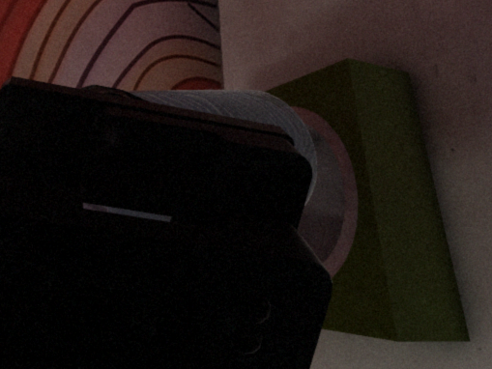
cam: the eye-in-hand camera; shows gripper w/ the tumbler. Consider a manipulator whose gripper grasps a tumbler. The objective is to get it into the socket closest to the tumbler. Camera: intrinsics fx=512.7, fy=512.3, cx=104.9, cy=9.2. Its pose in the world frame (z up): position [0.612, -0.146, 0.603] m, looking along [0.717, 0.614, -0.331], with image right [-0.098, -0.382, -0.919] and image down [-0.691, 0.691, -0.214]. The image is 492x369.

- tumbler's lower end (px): (256, 153)
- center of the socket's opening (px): (287, 192)
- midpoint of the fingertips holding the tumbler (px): (82, 202)
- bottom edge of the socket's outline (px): (285, 271)
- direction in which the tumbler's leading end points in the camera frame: [0.74, 0.04, 0.67]
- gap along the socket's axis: 14 mm
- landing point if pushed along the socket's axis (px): (278, 156)
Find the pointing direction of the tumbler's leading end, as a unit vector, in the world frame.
[0.38, 0.15, -0.91]
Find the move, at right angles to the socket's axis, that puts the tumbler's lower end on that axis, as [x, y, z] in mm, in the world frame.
[-19.0, 2.6, 0.0]
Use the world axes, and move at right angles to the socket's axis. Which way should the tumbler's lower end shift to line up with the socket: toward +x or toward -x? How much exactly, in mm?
19 mm -x
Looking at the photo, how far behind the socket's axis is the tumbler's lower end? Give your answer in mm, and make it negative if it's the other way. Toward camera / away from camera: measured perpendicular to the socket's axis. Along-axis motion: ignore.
+8
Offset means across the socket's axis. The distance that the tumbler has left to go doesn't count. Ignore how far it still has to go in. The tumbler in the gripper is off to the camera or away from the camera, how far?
Away from the camera, 8 mm.
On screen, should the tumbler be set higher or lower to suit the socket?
lower
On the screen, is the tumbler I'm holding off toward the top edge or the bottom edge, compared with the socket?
top
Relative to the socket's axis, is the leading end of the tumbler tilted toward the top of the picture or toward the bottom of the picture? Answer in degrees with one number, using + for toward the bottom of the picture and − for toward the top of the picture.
-13.4
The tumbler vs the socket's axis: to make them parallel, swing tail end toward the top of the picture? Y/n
yes
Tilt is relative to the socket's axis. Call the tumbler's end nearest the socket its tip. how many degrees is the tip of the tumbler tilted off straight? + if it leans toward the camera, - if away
-20.2°
